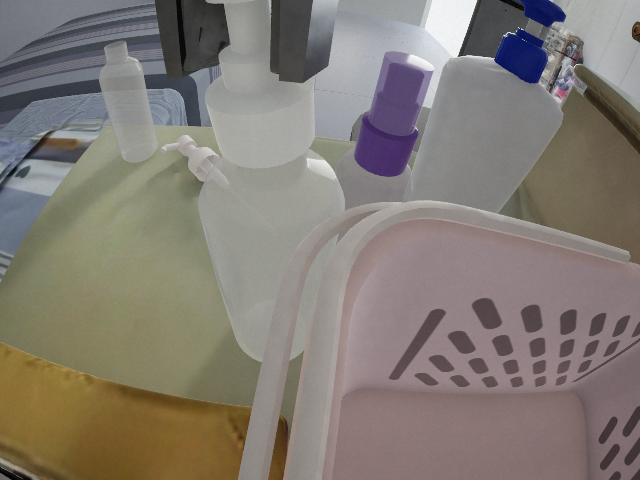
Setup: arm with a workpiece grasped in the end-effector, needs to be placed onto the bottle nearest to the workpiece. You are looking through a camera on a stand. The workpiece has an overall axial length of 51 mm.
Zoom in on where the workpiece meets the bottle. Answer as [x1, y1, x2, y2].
[120, 0, 430, 310]
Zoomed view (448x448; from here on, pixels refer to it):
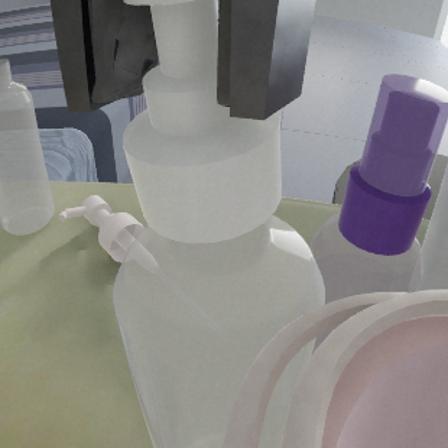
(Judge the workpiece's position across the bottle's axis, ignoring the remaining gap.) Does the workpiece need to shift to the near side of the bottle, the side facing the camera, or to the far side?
far
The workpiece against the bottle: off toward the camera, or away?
toward the camera
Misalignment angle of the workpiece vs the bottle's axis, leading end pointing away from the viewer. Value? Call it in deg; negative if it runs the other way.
+3
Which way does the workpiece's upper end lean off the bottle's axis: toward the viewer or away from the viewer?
toward
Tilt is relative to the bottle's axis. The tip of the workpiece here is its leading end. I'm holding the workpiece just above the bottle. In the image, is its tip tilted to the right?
Yes
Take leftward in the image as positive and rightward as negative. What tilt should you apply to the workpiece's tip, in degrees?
6°
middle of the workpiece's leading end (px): x=211, y=196
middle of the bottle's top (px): x=219, y=236
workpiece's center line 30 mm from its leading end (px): x=193, y=35
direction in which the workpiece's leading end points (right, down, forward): [-0.01, 0.56, 0.83]
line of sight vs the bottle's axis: 52°
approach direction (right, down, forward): [-0.12, 0.61, 0.78]
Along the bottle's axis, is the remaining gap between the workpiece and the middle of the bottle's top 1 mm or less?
no
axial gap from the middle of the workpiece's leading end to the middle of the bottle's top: 9.7 mm
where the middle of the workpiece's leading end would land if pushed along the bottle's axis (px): x=211, y=238
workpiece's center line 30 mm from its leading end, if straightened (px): x=217, y=31
